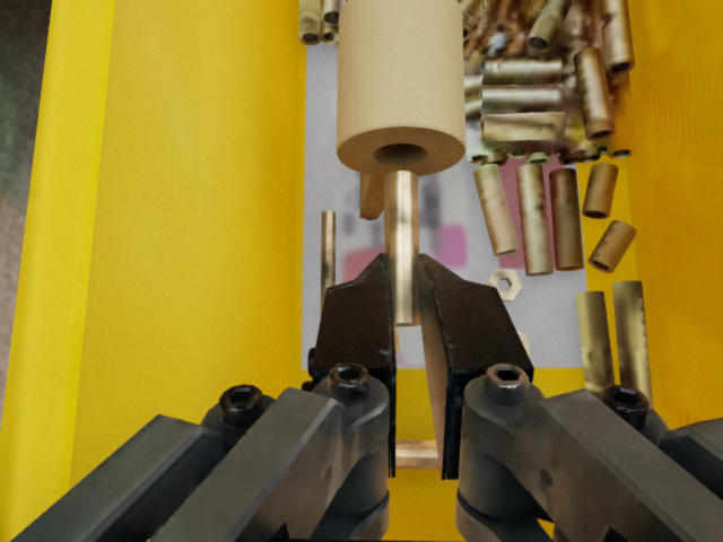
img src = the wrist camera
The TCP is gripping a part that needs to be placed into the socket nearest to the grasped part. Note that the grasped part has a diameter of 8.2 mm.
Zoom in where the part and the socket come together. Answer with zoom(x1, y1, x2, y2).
zoom(290, 100, 500, 310)
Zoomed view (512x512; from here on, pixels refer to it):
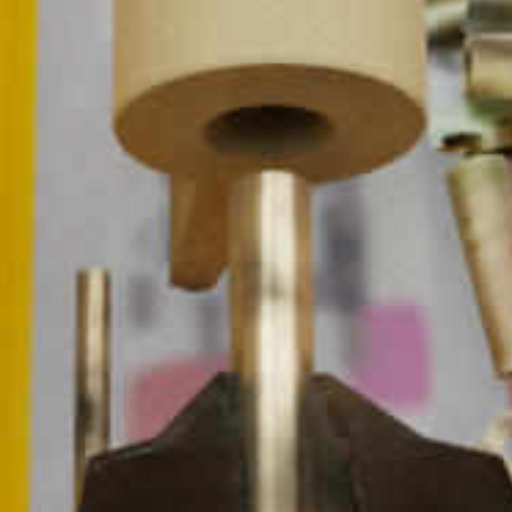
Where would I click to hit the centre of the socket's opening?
(268, 133)
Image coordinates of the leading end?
(269, 187)
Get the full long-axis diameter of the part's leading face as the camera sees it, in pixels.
82 px
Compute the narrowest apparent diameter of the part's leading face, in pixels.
31 px
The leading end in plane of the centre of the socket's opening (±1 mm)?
no
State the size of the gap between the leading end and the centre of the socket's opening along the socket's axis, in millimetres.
3.0 mm
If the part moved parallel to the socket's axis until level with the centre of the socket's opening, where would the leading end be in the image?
(269, 160)
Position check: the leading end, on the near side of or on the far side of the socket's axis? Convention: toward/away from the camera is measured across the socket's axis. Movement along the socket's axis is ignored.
far side
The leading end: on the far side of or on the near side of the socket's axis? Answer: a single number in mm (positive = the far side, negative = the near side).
7.0
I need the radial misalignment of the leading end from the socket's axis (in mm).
7.0 mm
